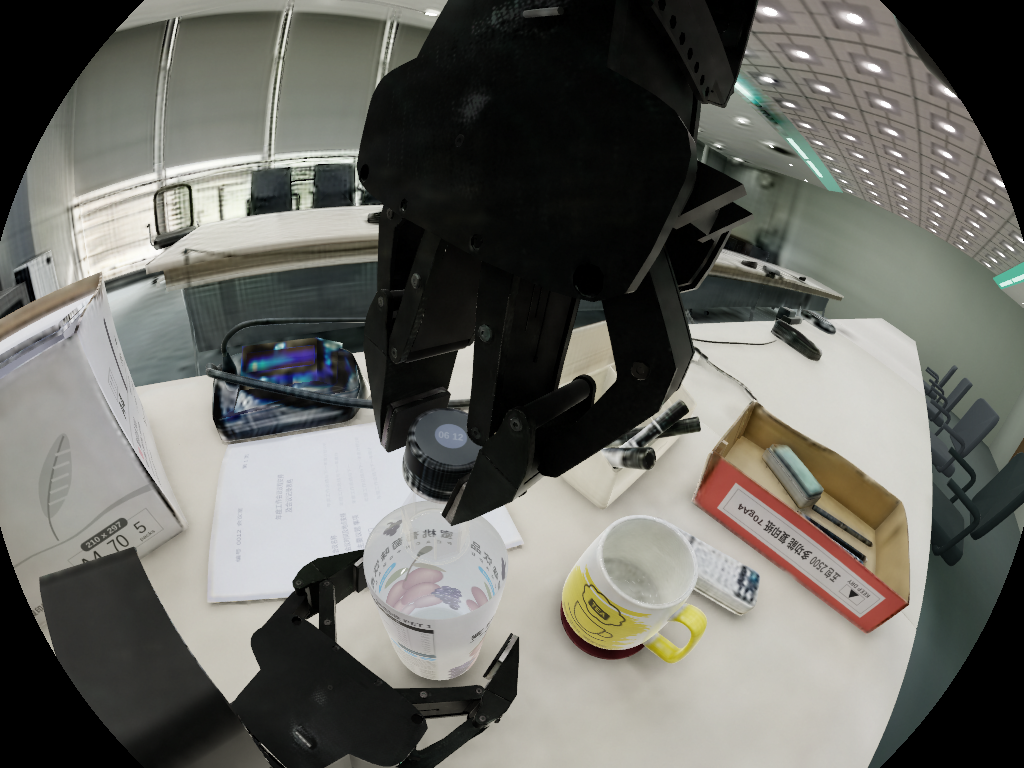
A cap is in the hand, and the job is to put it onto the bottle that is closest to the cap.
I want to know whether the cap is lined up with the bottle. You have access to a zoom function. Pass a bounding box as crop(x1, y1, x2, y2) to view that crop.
crop(370, 390, 570, 590)
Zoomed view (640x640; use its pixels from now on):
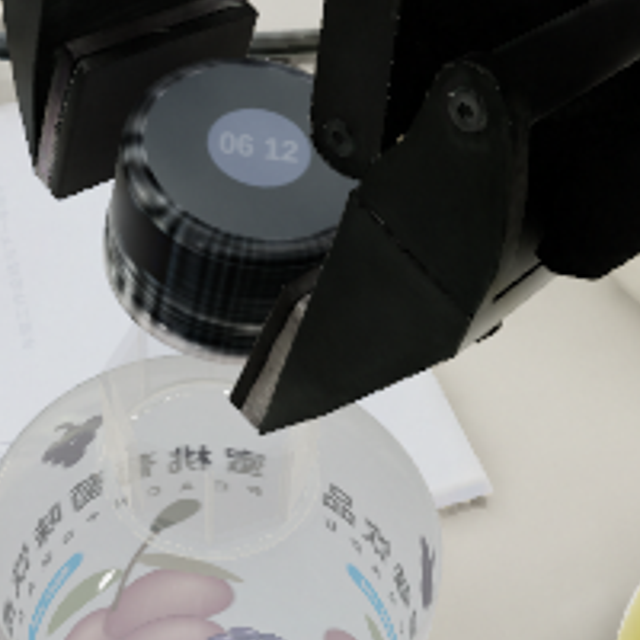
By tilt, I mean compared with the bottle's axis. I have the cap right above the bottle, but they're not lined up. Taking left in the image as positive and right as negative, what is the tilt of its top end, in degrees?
-6°
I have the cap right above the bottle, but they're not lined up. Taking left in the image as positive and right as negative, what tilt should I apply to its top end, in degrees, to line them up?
6°
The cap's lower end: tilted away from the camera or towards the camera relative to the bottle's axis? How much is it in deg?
5 deg away
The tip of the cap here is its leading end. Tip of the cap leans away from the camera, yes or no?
Yes
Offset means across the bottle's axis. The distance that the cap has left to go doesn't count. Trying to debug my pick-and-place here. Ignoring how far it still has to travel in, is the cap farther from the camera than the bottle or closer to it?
Farther
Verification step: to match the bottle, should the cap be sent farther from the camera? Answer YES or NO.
NO
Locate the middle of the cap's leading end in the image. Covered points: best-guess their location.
(233, 258)
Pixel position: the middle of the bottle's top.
(211, 382)
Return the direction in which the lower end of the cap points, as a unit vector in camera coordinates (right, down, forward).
[-0.27, 0.76, 0.59]
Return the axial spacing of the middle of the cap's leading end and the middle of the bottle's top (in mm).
6.3
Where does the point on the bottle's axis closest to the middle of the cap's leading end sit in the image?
(211, 349)
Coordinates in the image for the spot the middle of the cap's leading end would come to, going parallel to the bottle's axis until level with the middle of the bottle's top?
(231, 291)
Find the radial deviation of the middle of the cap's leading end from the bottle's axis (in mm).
14.4
